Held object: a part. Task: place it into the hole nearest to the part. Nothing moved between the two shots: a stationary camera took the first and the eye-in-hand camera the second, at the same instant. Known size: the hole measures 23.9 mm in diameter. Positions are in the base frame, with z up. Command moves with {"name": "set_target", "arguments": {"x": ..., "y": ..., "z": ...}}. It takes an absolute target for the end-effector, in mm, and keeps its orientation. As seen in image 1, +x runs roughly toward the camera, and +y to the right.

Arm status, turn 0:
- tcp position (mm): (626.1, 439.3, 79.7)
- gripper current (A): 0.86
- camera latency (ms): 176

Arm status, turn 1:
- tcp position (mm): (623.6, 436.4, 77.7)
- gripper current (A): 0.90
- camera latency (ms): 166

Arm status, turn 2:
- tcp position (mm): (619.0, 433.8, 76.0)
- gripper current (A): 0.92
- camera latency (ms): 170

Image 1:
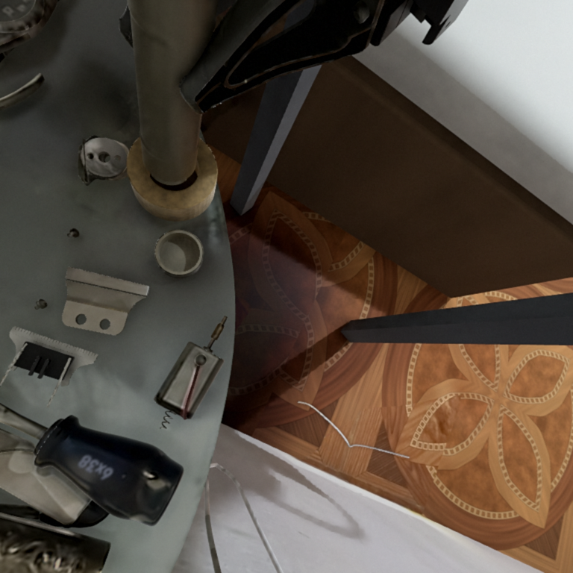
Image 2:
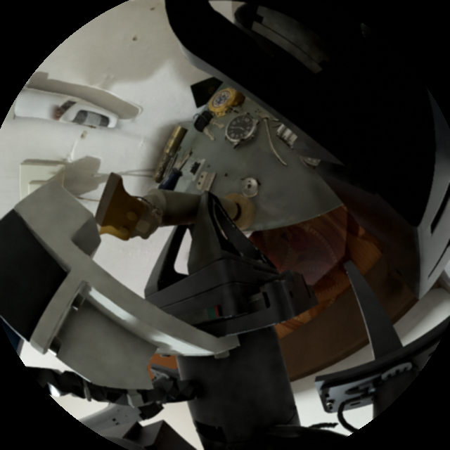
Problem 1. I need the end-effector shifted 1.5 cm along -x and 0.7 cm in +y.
{"name": "set_target", "arguments": {"x": 604.0, "y": 440.8, "z": 76.0}}
